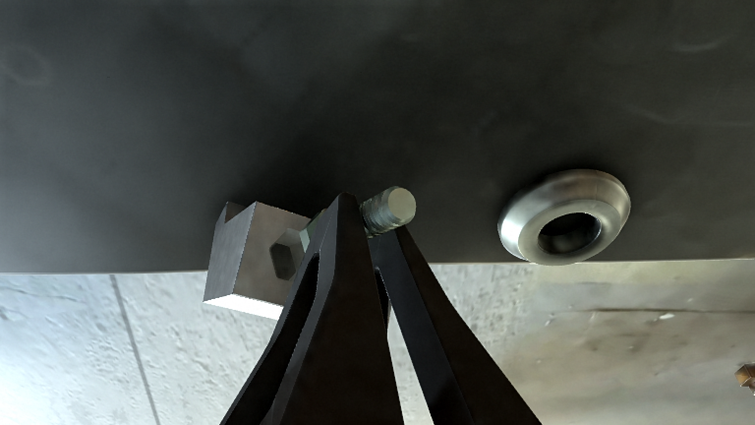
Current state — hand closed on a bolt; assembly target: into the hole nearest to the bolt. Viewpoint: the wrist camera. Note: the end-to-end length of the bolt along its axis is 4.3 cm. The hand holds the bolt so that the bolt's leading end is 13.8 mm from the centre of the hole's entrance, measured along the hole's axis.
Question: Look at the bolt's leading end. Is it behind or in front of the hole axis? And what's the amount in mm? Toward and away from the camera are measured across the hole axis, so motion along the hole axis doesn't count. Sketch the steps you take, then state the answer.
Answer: Leading end at [324, 241], hole at [296, 256]
Gap along the axis ≈ 13.8 mm
Pushed straight in, it lands at [306, 247]
Its miss has a component of 12.6 px away from the viewer
Scale that way ≈ 3.21 px/mm
Offset = 12.6 / 3.21 = 3.9 mm
So: behind, 3.9 mm
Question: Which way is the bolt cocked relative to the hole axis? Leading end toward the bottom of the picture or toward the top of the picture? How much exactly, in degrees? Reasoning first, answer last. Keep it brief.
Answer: Leading end at [324, 241]
30 mm back along its center line: [374, 217]
If it were straight, that would be at [375, 222]
The difference has a component of 4.9 px toward the top of the picture
At about 4.37 px/mm, that's 4.9 / 4.37 = 1.1 mm
Its tail end leans asin(1.1 / 30) = 2° that way, so its leading end points toward the bottom of the picture
So: down, 2°
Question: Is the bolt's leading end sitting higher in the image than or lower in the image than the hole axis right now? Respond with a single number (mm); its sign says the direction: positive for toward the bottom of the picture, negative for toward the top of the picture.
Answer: -1.3
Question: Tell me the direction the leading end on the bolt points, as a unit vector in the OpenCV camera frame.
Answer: [-0.45, 0.22, 0.86]
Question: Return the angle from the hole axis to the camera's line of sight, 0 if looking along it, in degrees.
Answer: 21°
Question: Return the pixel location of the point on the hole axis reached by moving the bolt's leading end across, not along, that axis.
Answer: [314, 250]
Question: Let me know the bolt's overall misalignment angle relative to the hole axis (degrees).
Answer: 2°
